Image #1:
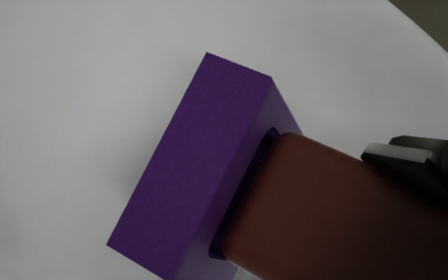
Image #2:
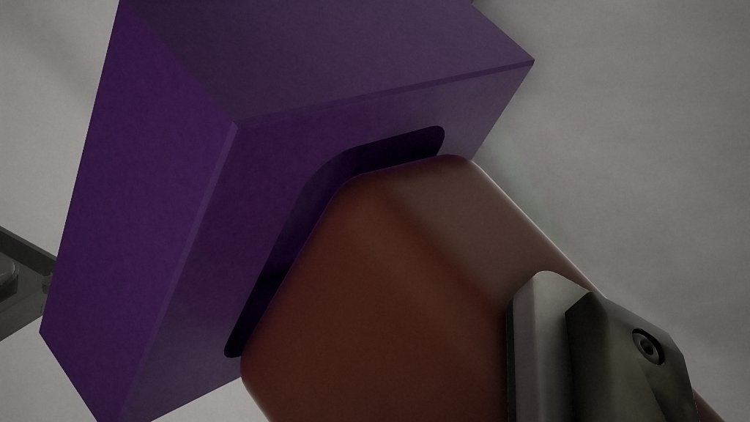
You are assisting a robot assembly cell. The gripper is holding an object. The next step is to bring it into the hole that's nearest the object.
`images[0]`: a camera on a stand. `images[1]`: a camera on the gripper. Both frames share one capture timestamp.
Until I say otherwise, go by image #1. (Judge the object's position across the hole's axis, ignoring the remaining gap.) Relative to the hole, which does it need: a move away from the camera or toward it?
away

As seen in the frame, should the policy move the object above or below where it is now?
Below
